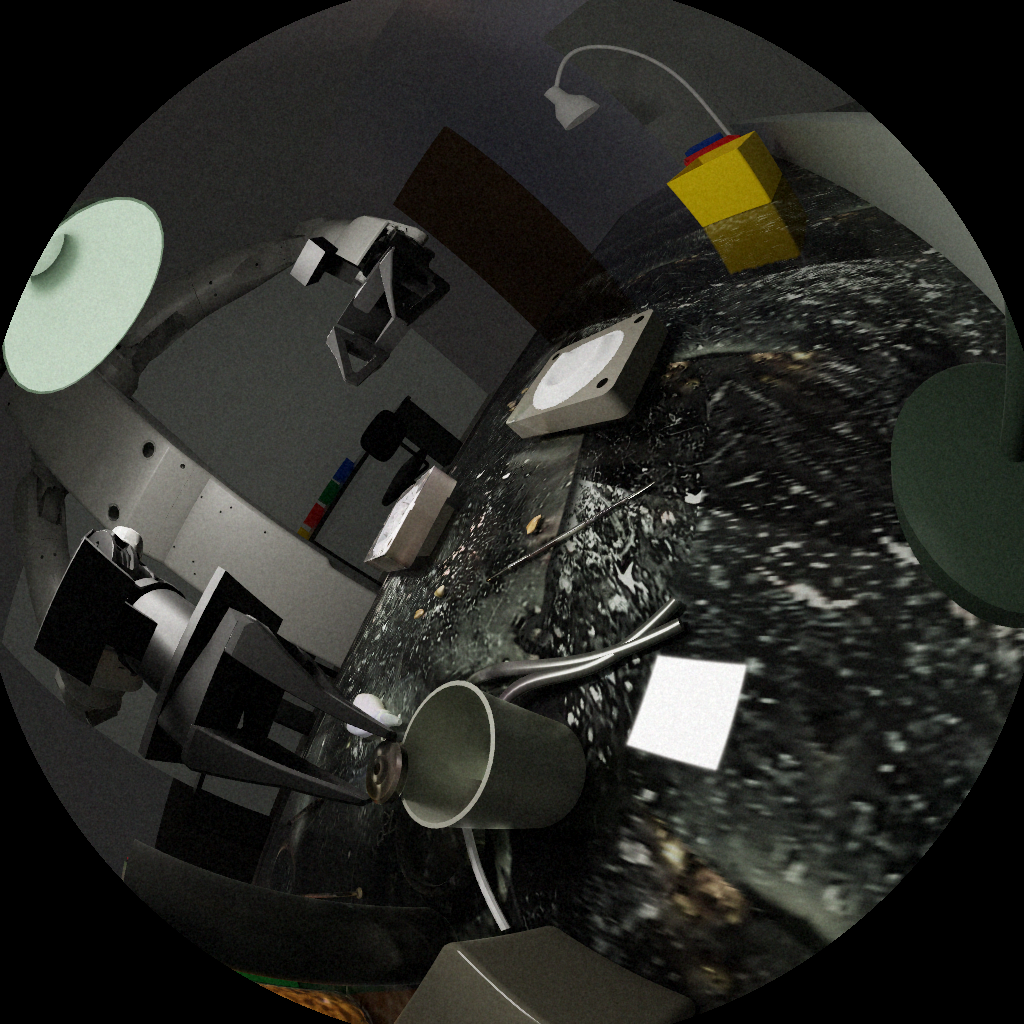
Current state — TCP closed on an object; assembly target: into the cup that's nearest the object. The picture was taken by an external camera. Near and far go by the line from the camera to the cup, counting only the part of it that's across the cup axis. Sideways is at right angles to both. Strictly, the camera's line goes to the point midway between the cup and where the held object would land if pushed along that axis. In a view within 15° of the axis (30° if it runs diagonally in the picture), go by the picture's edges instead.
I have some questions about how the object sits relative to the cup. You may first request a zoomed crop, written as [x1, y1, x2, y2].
[290, 580, 590, 880]
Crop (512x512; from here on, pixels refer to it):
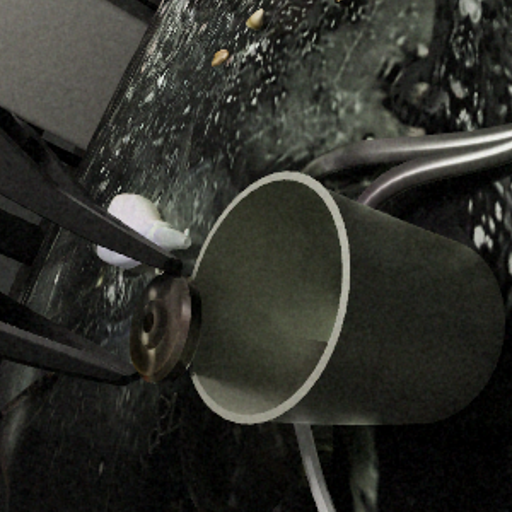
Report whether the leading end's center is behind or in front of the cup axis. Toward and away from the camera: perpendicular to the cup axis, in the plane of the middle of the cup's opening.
Behind
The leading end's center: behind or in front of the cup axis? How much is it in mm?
Behind, 31.1 mm
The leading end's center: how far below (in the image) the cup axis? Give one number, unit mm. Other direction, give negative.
+13.8
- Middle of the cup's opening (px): [254, 294]
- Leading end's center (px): [173, 329]
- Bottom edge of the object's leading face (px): [159, 383]
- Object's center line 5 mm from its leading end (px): [155, 324]
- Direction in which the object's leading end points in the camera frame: [0.71, 0.55, 0.44]
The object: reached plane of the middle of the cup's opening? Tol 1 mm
Yes
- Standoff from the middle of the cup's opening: 0.5 mm
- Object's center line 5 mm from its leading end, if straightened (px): [155, 324]
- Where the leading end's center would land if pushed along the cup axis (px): [175, 329]
